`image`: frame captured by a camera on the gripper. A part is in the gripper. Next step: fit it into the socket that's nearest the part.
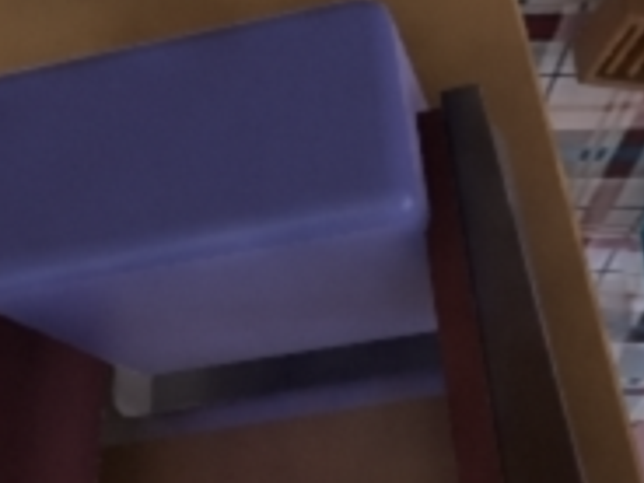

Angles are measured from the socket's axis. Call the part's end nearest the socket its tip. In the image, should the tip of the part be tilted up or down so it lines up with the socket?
down
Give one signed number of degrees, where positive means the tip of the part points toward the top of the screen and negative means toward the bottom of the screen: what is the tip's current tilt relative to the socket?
6
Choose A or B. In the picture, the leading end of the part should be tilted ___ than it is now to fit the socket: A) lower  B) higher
A
